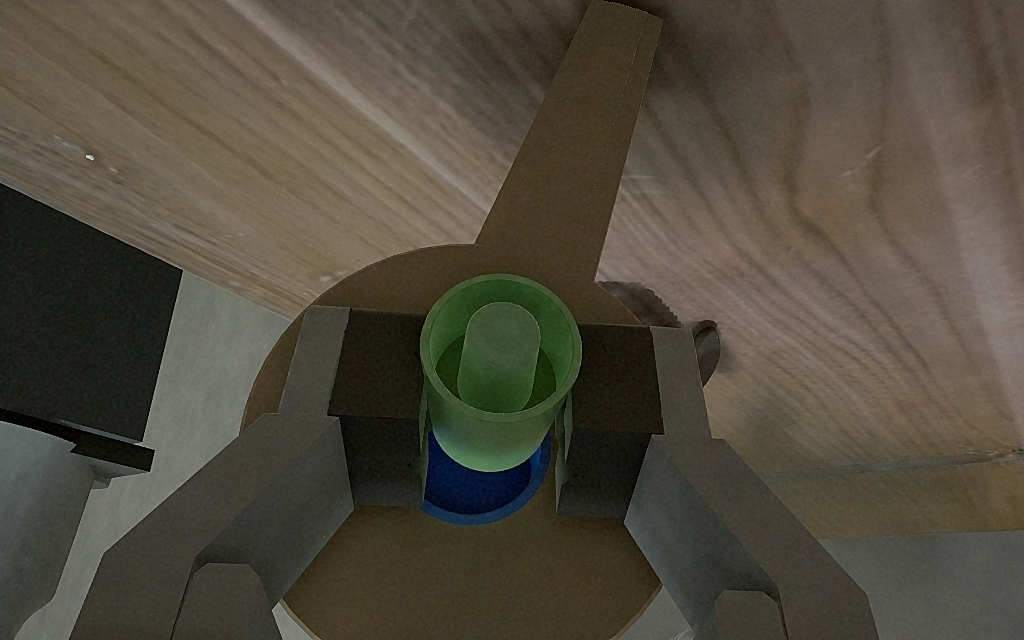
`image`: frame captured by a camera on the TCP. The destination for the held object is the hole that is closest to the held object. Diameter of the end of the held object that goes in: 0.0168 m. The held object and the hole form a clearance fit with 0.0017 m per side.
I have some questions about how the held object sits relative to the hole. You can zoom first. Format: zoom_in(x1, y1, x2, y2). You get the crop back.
zoom_in(350, 330, 660, 640)
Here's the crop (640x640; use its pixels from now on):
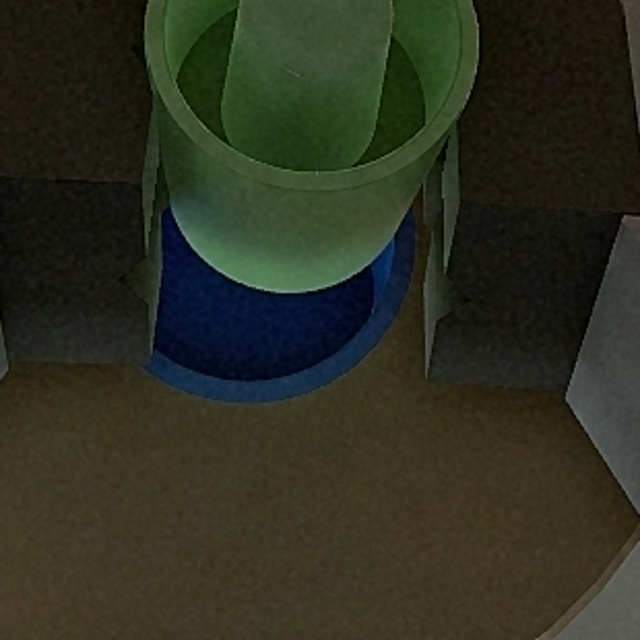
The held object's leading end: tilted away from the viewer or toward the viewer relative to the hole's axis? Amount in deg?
1° toward
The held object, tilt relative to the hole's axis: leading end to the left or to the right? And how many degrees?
1° left
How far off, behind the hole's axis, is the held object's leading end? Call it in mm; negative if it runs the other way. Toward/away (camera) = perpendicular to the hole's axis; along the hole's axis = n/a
+2
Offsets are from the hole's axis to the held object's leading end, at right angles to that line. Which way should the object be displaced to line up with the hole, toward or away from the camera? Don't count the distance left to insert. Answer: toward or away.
toward
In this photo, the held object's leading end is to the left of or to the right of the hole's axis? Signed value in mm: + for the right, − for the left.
+2
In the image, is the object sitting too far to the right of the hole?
Yes
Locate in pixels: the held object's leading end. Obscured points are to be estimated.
(288, 173)
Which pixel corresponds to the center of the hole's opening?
(248, 233)
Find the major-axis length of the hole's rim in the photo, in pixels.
292
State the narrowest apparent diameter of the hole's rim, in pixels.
283
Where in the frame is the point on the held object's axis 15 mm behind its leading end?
(302, 91)
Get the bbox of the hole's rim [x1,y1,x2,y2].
[102, 96, 394, 380]
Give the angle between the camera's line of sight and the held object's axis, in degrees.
18
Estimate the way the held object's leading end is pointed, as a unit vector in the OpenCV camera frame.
[-0.08, 0.42, 0.91]
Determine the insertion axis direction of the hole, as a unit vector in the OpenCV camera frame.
[-0.07, 0.40, 0.91]
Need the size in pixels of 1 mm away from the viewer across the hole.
14.1
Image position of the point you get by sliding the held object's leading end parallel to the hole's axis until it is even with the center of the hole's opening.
(282, 213)
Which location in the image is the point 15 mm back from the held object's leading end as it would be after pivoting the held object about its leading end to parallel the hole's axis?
(298, 95)
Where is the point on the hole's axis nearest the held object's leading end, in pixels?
(251, 195)
